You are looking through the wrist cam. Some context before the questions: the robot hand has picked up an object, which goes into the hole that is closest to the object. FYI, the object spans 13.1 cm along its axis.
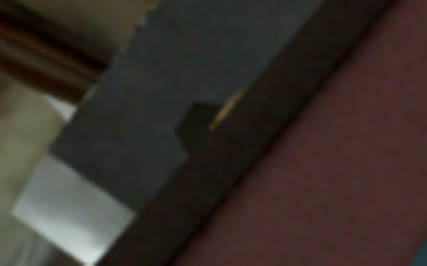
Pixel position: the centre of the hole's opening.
(213, 136)
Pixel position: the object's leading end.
(216, 128)
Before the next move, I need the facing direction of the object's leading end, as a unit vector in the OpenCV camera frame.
[-0.35, 0.24, 0.91]
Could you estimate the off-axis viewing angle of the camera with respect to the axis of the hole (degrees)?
15°
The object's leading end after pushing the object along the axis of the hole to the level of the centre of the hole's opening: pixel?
(207, 136)
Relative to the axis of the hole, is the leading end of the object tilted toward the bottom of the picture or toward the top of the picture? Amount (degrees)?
Hard to tell from this view: somewhere between 63° up and 26° down. A closer look or another angle would help.
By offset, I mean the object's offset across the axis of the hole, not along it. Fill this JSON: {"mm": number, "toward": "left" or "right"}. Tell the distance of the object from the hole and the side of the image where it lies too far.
{"mm": 1, "toward": "left"}
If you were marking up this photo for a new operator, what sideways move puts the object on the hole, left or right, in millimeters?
Right, 1 mm
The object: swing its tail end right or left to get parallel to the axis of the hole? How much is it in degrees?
Hard to tell from this view: somewhere between 56° left and 33° right. A closer look or another angle would help.
